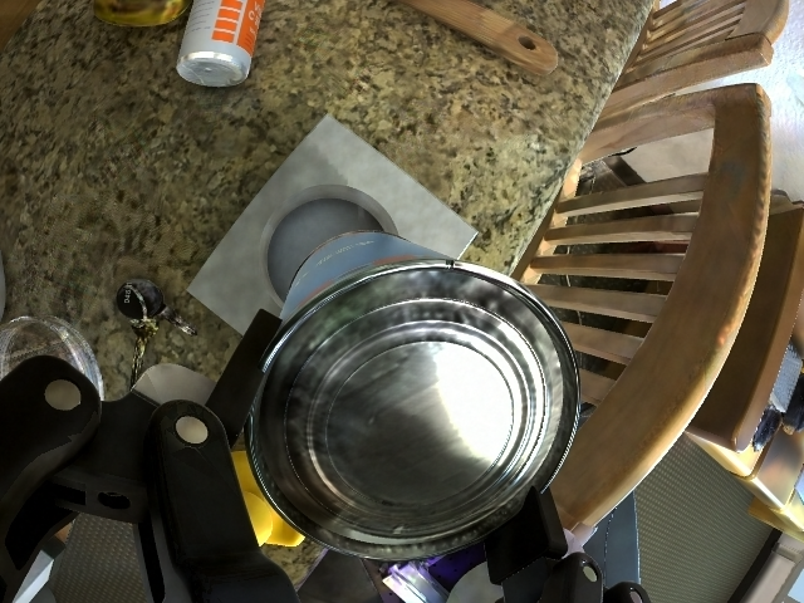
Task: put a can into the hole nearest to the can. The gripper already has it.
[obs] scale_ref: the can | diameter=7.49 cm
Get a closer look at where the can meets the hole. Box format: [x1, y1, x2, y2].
[150, 40, 560, 450]
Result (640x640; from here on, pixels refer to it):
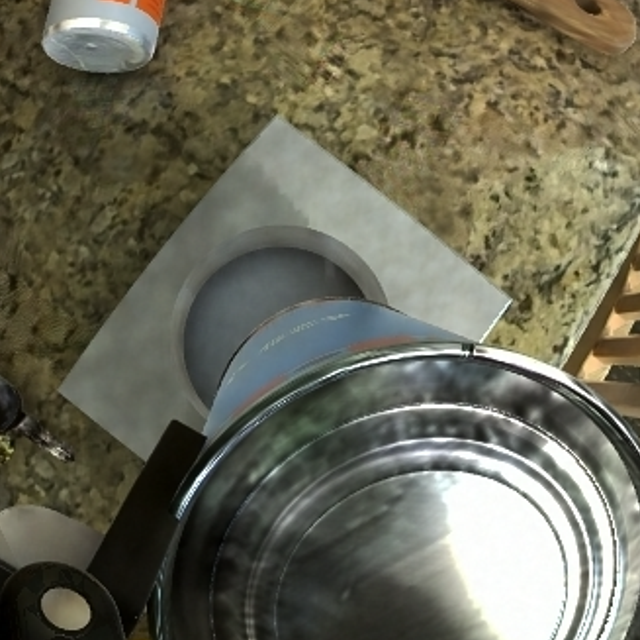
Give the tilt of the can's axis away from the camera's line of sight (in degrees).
15 degrees
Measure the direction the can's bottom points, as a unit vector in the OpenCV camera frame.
[-0.19, -0.21, 0.96]
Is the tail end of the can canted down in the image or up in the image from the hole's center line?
down
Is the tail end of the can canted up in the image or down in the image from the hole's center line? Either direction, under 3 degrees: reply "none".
down
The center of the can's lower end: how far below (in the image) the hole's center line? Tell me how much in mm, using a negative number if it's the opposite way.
28.9
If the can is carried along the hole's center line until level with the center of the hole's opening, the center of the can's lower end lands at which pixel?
(330,420)
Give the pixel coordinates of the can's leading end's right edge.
(462,423)
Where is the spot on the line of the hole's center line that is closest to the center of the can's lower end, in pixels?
(283,326)
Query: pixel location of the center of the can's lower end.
(340,425)
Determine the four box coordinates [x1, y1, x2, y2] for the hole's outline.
[170, 225, 392, 448]
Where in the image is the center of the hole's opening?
(281,335)
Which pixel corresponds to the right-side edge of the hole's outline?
(393,336)
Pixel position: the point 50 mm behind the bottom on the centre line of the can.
(364,479)
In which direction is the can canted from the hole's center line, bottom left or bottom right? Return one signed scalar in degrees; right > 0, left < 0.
0
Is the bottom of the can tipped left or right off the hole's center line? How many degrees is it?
0 degrees
